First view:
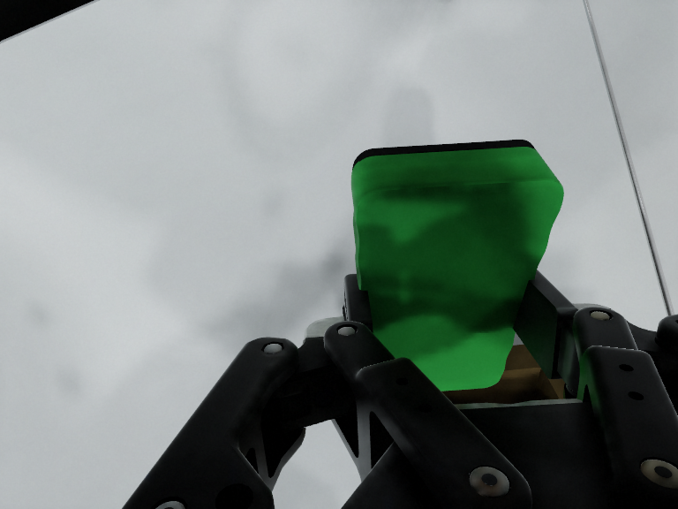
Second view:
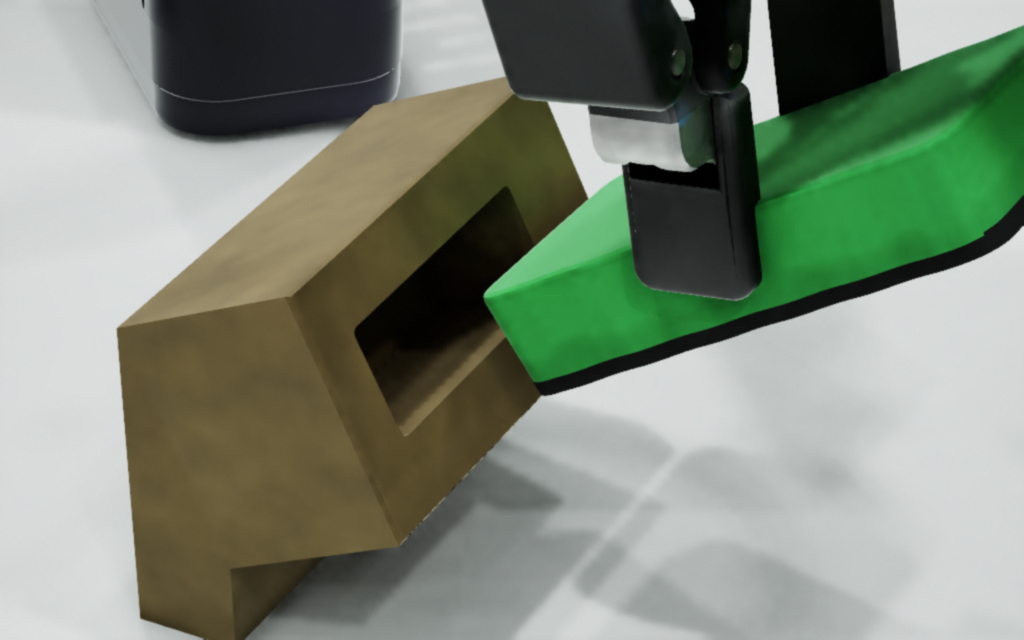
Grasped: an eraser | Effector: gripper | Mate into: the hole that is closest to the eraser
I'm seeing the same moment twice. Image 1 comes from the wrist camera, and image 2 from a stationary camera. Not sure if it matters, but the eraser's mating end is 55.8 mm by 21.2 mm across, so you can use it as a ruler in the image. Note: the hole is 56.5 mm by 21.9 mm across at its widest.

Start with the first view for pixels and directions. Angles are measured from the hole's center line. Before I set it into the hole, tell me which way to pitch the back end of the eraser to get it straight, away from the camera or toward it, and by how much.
Away from the camera by 7°

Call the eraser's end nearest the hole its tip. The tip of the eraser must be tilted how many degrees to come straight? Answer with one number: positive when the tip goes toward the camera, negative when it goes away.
+7°

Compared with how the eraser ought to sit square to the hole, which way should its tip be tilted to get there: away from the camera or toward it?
Toward it

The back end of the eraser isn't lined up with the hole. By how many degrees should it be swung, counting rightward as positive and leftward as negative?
-3°

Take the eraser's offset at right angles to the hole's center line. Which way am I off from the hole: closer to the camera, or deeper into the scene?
Deeper into the scene.

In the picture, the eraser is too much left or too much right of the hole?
Too much left

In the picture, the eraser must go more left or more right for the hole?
More right

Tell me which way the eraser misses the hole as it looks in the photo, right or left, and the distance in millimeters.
Left, 25 millimeters

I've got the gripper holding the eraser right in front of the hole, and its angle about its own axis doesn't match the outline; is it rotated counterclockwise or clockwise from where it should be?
It's rotated 2° clockwise from where it should be.
